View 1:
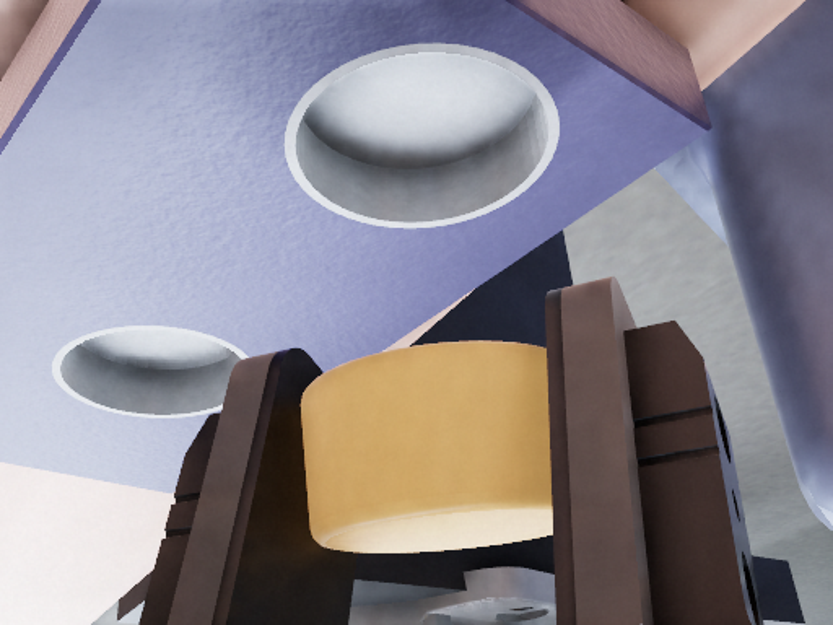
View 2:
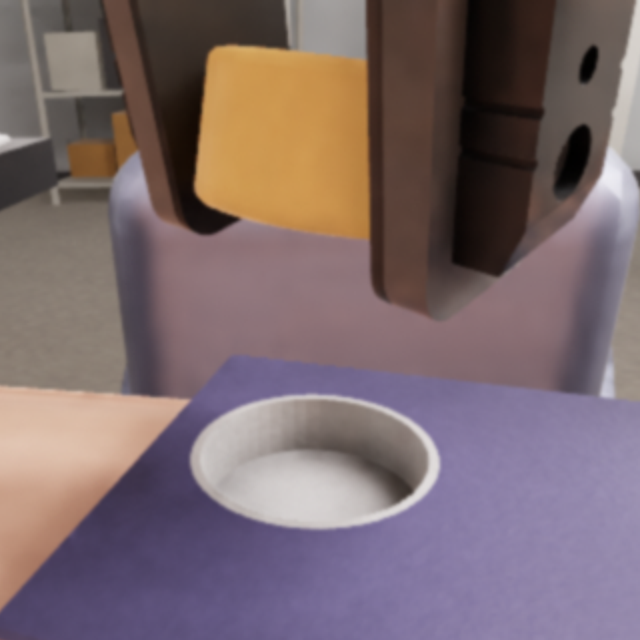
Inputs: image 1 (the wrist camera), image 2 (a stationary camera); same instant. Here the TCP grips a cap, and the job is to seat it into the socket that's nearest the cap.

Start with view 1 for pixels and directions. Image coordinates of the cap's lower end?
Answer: [440, 384]

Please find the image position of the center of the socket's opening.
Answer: [422, 146]

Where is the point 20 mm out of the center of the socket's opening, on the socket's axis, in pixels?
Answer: [435, 277]

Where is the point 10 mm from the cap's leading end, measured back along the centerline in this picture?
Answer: [449, 473]

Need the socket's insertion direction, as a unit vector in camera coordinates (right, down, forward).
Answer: [-0.07, -0.85, 0.51]

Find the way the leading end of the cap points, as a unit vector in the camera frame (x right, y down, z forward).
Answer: [-0.09, -0.93, 0.35]

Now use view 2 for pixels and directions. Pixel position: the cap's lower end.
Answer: [321, 214]

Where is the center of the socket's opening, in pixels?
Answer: [313, 451]

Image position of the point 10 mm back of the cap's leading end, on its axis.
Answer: [336, 125]

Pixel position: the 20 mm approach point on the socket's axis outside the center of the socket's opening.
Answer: [314, 320]

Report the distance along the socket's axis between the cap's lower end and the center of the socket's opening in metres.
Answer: 0.0337 m

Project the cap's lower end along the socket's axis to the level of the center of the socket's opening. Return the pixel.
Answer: [318, 452]

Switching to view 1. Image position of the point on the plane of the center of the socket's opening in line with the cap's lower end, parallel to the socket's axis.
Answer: [418, 150]

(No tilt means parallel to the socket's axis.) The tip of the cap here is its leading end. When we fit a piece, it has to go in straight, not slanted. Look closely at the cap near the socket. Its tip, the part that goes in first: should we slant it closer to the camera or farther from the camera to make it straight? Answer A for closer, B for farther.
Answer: B

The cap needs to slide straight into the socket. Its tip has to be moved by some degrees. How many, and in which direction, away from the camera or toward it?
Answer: 10 degrees, away from the camera.

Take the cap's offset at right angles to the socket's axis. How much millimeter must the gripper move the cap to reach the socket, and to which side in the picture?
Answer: 0.6 mm to the right

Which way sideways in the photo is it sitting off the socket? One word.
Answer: left

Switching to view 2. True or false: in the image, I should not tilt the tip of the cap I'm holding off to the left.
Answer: True
